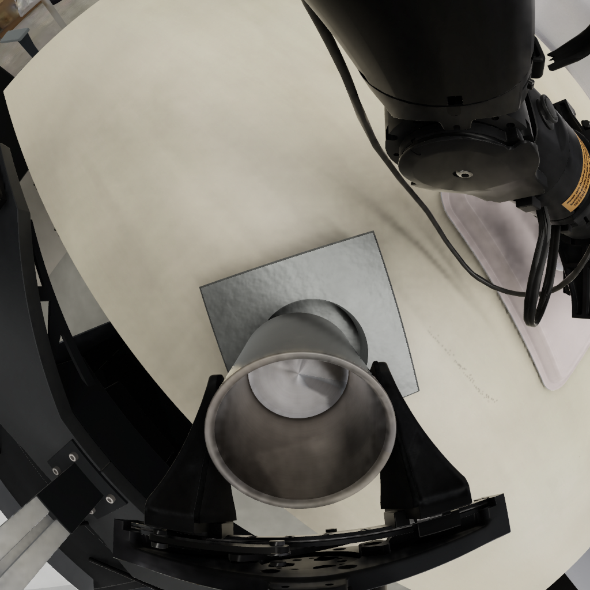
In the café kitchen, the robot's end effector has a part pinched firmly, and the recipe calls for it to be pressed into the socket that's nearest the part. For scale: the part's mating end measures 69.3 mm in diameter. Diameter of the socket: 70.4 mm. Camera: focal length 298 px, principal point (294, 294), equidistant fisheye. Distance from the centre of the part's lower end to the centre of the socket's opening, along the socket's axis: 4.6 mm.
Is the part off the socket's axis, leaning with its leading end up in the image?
yes

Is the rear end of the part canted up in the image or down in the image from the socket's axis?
down

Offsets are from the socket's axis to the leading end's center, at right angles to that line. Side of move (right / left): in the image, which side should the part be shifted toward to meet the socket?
Right

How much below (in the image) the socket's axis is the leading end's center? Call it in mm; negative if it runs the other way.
7.0

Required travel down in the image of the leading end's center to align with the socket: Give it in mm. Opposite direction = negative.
-7.0

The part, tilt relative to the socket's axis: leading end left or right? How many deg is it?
right, 0.3°

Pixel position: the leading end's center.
(298, 369)

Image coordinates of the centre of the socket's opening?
(312, 356)

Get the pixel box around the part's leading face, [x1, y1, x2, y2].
[241, 312, 355, 419]

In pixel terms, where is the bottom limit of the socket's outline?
(311, 409)

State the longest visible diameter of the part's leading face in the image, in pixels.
114 px

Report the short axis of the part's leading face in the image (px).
106 px

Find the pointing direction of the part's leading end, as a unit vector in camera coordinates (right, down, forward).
[0.00, -0.10, 1.00]

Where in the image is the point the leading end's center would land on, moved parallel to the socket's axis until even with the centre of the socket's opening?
(298, 367)

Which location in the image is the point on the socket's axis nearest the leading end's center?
(312, 357)
